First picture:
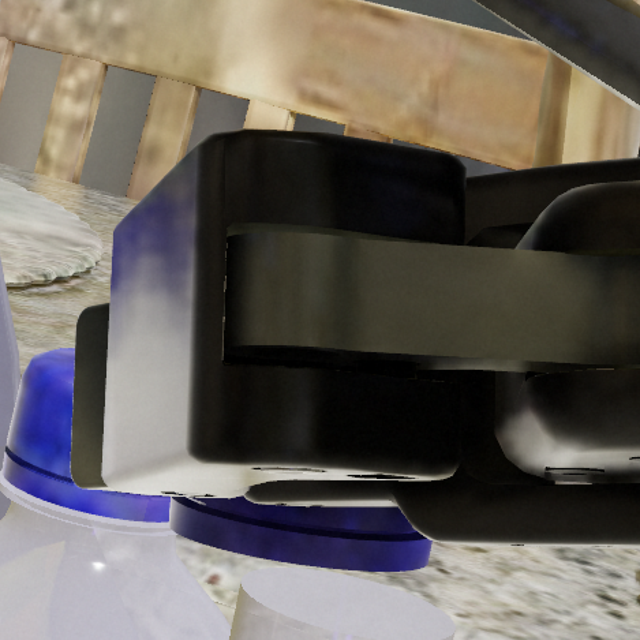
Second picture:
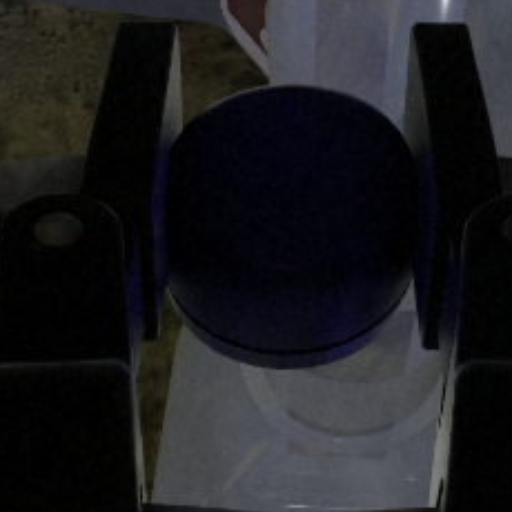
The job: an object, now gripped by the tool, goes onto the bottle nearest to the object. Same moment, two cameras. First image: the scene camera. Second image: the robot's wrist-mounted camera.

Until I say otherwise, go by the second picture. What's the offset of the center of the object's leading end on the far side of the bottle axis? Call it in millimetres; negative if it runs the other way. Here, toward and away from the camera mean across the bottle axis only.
0

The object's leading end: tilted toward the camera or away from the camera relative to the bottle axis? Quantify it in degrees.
6.5° toward

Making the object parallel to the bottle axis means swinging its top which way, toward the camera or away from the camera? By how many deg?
6.5° toward
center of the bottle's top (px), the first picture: [348, 602]
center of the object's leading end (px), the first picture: [297, 544]
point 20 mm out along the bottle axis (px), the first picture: [385, 442]
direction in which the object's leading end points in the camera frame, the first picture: [-0.15, 0.99, 0.08]
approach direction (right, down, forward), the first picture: [-0.21, 0.96, 0.17]
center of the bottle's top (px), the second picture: [358, 292]
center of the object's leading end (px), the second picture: [289, 265]
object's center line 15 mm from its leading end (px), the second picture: [289, 192]
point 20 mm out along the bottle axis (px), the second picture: [367, 215]
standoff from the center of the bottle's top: 7 mm
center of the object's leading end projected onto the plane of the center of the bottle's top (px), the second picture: [288, 289]
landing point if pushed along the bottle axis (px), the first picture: [285, 599]

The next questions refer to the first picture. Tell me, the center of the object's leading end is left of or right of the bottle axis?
left

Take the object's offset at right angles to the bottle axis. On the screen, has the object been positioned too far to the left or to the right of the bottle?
It has been positioned too far to the left.
